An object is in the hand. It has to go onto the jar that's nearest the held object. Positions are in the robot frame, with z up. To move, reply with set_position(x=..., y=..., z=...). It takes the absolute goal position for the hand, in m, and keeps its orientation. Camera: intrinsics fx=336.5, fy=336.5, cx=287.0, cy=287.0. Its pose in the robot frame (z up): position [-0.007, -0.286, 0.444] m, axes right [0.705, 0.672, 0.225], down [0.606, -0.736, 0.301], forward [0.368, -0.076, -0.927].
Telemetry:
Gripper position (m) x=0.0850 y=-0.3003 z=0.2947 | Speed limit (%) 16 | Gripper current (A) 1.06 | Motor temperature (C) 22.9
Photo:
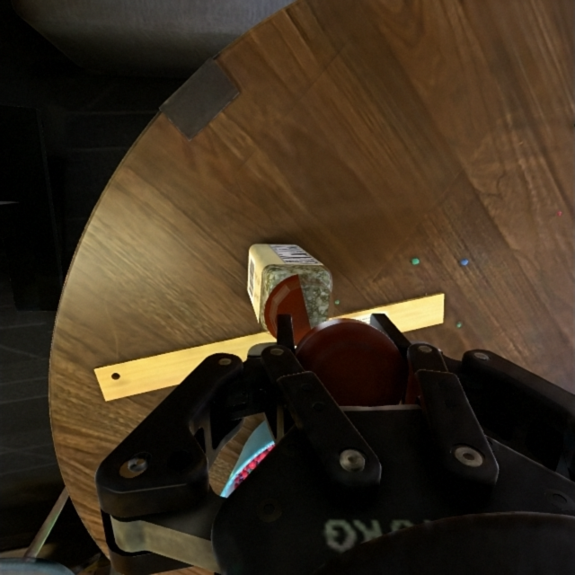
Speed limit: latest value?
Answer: 16%
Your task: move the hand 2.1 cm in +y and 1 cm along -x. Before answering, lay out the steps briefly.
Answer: Now at x=0.0850 y=-0.3003 z=0.2947
Move by x=-0.0100 y=0.0210 z=0.0000
x: 0.0850 - 0.0100 = 0.0750
y: -0.3003 + 0.0210 = -0.2793
z: 0.2947 + 0.0000 = 0.2947
=> set_position(x=0.0750, y=-0.2793, z=0.2947)
